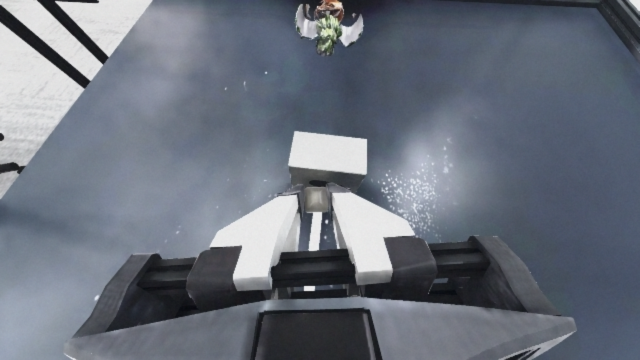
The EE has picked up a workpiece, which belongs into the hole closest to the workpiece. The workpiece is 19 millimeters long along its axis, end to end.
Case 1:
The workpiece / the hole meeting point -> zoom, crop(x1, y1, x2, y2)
crop(270, 150, 370, 250)
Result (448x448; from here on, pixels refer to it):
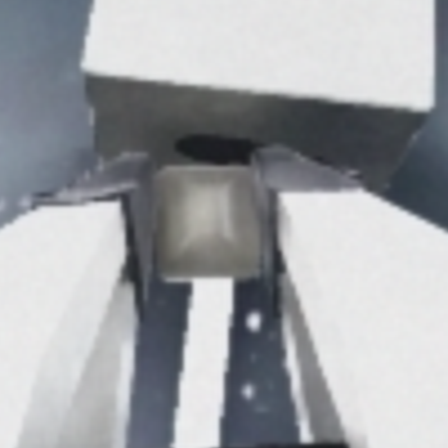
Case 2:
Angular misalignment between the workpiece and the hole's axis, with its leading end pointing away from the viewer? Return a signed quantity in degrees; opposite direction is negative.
0
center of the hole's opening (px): (226, 151)
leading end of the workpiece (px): (204, 170)
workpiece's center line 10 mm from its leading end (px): (206, 224)
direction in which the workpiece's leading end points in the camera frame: [-0.05, -0.91, 0.40]
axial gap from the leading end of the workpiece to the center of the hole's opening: 3.9 mm
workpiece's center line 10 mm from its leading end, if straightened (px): (197, 224)
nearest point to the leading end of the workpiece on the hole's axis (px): (224, 172)
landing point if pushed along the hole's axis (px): (206, 149)
